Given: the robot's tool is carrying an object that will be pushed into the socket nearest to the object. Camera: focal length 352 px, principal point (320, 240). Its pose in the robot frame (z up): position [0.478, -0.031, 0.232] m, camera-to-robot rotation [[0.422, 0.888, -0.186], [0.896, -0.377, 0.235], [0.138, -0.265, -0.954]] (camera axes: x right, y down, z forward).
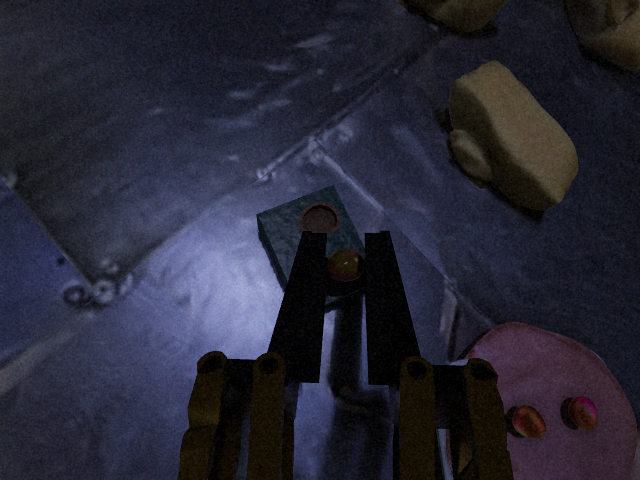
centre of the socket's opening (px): (342, 268)
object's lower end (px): (344, 267)
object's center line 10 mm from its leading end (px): (349, 261)
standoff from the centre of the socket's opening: 0.026 m
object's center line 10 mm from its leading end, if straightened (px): (348, 263)
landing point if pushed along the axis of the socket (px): (335, 275)

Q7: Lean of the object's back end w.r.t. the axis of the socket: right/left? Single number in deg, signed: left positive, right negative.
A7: -2

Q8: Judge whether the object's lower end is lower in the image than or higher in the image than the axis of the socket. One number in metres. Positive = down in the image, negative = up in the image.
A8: 0.004

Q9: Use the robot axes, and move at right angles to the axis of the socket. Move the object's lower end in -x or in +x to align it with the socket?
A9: -x

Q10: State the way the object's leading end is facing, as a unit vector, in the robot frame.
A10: [0.08, -0.08, -0.99]

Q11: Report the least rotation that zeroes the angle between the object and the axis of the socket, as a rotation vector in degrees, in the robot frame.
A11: [5, 5, 0]
